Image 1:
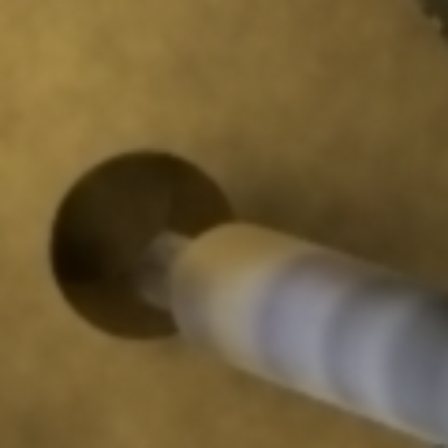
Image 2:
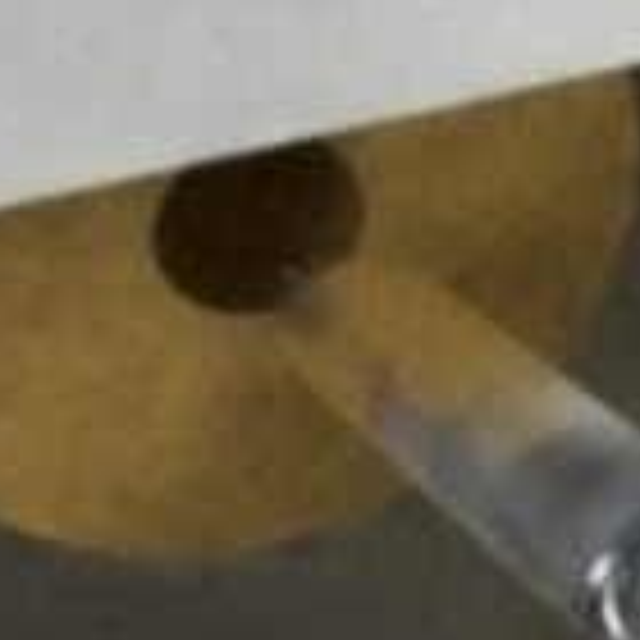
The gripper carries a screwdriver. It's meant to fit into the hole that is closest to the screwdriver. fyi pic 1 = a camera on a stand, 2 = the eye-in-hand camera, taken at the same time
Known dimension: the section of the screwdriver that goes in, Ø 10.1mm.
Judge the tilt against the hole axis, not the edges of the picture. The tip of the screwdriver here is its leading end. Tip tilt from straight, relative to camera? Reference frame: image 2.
13° away from the camera.
